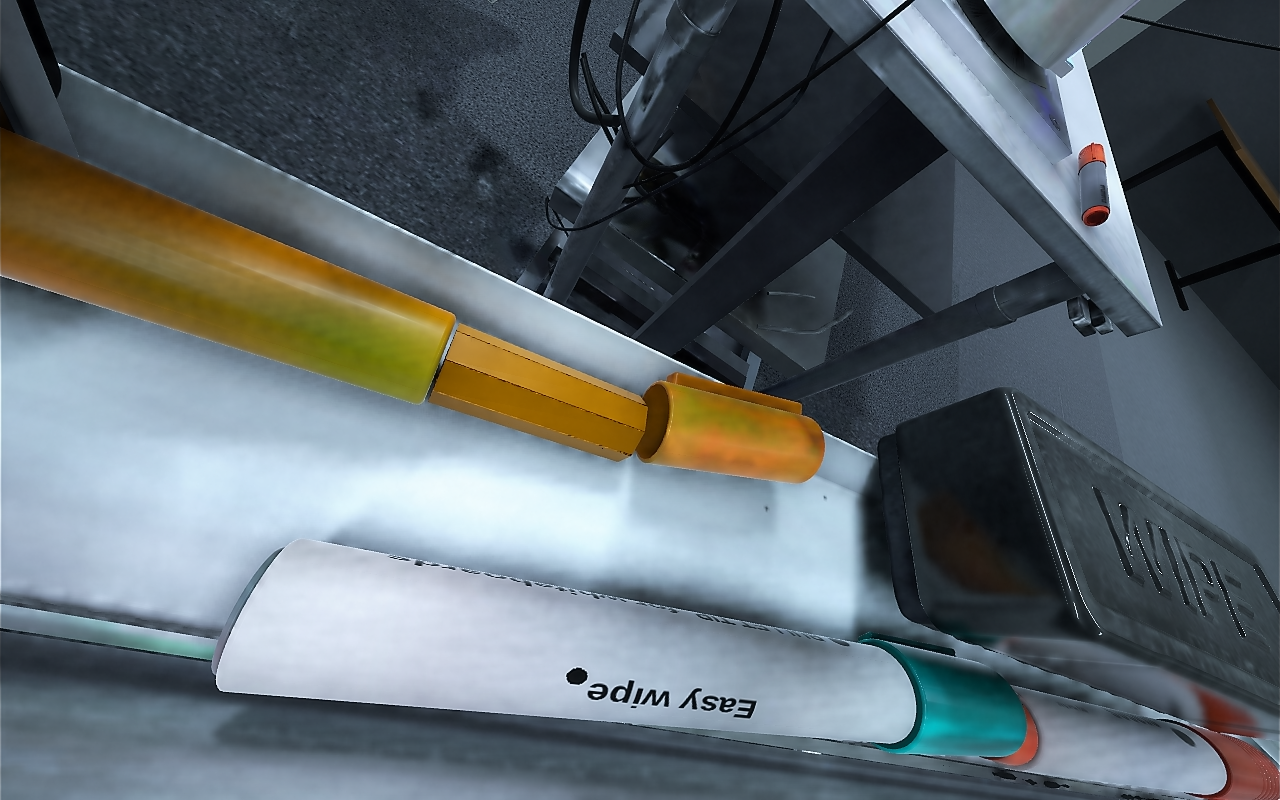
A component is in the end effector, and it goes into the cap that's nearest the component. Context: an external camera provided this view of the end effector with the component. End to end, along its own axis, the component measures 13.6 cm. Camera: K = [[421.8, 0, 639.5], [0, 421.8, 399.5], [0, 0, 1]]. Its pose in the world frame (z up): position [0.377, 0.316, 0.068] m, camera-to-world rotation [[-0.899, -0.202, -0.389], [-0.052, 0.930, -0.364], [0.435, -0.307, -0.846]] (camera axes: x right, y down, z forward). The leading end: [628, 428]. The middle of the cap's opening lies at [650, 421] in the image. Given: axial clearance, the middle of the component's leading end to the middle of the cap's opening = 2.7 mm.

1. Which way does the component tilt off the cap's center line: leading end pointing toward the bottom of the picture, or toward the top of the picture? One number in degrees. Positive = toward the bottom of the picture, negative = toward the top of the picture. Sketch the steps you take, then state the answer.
Leading end at [628, 428]
50 mm back along its center line: [341, 325]
If it were straight, that would be at [331, 371]
The difference has a component of 46.4 px toward the top of the picture
At about 6.64 px/mm, that's 46.4 / 6.64 = 7.0 mm
Its tail end leans asin(7.0 / 50) = 8° that way, so its leading end points toward the bottom of the picture
=> 8
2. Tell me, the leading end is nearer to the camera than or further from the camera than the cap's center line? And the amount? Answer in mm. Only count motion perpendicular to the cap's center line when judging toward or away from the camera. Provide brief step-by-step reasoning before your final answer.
Leading end at [628, 428], cap at [650, 421]
Gap along the axis ≈ 2.7 mm
Pushed straight in, it lands at [640, 430]
Its miss has a component of 7.5 px further from the camera
Scale that way ≈ 2.08 px/mm
Offset = 7.5 / 2.08 = 3.6 mm
=> 3.6 mm further
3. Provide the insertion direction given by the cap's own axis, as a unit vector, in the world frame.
[-1.00, 0.00, 0.00]
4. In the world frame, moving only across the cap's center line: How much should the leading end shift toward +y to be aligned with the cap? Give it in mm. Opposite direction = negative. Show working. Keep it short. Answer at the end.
Move toward the bottom of the picture ≈ -2.2 mm, along [0.00, 0.94, -0.34]
Move further from the camera ≈ -3.6 mm, along [0.00, -0.34, -0.94]
y: -2.2 × 0.94 + -3.6 × -0.34 = -0.8 mm
=> -0.8
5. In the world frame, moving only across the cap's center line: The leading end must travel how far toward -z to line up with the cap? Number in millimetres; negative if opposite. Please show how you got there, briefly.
Move toward the bottom of the picture ≈ -2.2 mm, along [0.00, 0.94, -0.34]
Move further from the camera ≈ -3.6 mm, along [0.00, -0.34, -0.94]
z: -2.2 × -0.34 + -3.6 × -0.94 = 4.1 mm
=> -4.1
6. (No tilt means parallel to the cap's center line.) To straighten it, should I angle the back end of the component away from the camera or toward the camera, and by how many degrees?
Away from the camera, 4 degrees
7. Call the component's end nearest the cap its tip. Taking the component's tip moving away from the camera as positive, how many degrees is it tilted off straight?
4°
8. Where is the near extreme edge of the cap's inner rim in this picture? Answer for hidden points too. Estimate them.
[667, 424]
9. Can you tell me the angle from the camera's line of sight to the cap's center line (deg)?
65
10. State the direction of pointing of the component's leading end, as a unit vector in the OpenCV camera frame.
[0.84, 0.33, 0.43]
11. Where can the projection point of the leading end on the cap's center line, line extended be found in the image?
[638, 418]
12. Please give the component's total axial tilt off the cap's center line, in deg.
9
